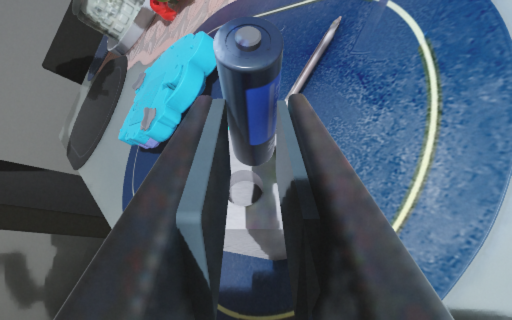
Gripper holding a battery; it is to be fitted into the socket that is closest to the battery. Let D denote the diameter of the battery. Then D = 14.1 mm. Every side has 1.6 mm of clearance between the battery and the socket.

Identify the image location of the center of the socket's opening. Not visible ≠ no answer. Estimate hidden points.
[243, 187]
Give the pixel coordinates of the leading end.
[253, 148]
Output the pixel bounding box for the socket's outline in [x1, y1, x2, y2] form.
[223, 169, 263, 206]
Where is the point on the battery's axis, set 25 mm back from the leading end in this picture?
[251, 107]
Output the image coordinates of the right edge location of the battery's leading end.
[274, 146]
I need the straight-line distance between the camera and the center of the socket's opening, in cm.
13.5 cm
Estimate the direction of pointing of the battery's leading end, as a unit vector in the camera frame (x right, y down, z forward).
[0.02, 0.40, 0.92]
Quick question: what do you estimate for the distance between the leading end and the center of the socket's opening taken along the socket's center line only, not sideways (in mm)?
33 mm
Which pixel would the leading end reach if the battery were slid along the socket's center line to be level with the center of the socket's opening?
[255, 187]
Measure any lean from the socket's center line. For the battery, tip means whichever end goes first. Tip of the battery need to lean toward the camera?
Yes
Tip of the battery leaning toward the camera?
No
